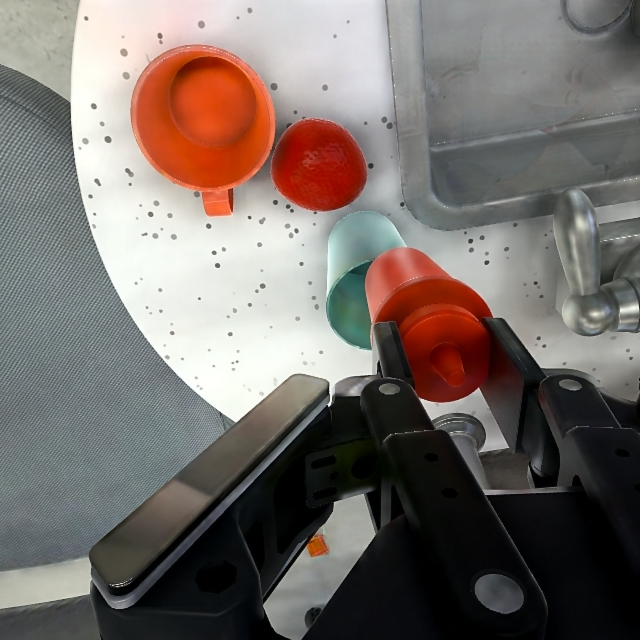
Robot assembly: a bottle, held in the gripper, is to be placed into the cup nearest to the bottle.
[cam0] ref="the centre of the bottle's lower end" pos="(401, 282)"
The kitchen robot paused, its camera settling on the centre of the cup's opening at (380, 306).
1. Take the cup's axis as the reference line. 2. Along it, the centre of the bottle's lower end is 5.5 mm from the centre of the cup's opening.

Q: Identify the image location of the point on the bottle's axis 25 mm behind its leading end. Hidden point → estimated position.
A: (410, 298)

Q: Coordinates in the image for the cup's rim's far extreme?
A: (393, 346)

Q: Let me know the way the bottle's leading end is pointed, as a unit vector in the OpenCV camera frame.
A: [0.00, -0.29, 0.96]

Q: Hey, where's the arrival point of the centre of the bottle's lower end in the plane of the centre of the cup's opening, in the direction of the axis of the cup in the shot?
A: (399, 276)

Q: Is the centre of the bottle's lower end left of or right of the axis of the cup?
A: right

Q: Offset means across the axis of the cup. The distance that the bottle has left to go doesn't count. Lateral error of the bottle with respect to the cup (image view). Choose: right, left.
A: Right

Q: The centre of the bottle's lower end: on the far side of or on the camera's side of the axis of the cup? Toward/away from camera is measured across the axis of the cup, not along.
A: camera's side

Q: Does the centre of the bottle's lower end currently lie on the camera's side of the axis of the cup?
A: yes

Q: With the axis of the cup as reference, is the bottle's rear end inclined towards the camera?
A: yes

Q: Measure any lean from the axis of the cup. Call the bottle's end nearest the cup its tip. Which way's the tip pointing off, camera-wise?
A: Away from the camera.

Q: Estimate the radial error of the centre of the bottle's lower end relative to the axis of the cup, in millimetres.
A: 16.5
